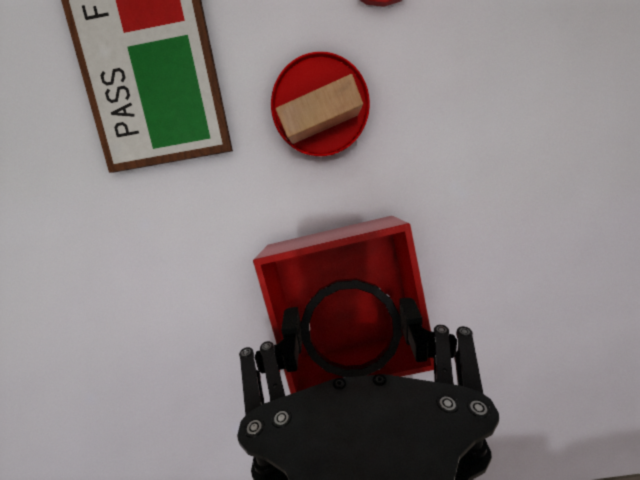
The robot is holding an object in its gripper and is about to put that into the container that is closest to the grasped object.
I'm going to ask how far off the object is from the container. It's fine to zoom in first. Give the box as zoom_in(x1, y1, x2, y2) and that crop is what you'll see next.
zoom_in(160, 130, 510, 480)
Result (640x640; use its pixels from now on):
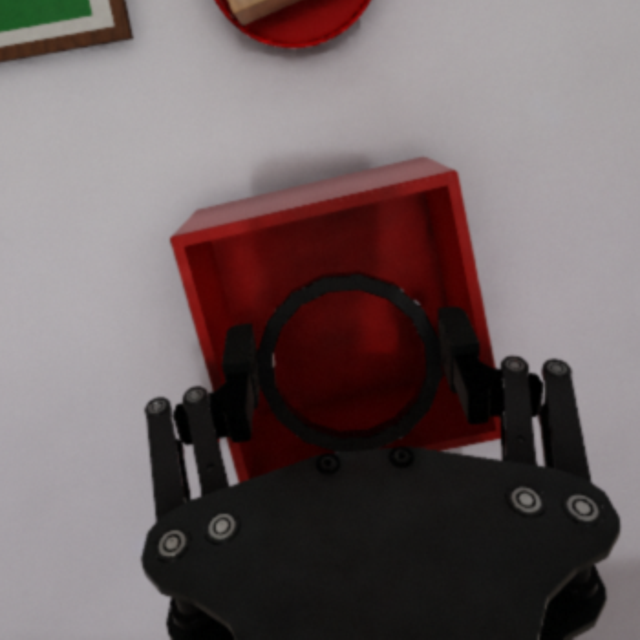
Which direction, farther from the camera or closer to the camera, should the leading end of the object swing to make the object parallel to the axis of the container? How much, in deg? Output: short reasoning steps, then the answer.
If it were straight, the object would be seen about 26° from end-on
It's seen about 21° from end-on
Its back end leans 26 - 21 = 5° closer to the camera, so its leading end points farther from the camera
=> Closer, 5 degrees
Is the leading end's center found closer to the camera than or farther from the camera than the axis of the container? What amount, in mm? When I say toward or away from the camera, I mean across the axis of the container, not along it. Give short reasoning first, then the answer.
Leading end at (348, 359), container at (343, 340)
Gap along the axis ≈ 4.1 mm
Pushed straight in, it lands at (347, 353)
Its miss has a component of 13.0 px farther from the camera
Scale that way ≈ 2.92 px/mm
Offset = 13.0 / 2.92 = 4.5 mm
=> Farther, 4.5 mm
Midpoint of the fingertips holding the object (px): (346, 334)
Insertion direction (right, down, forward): [0.02, -0.17, 0.98]
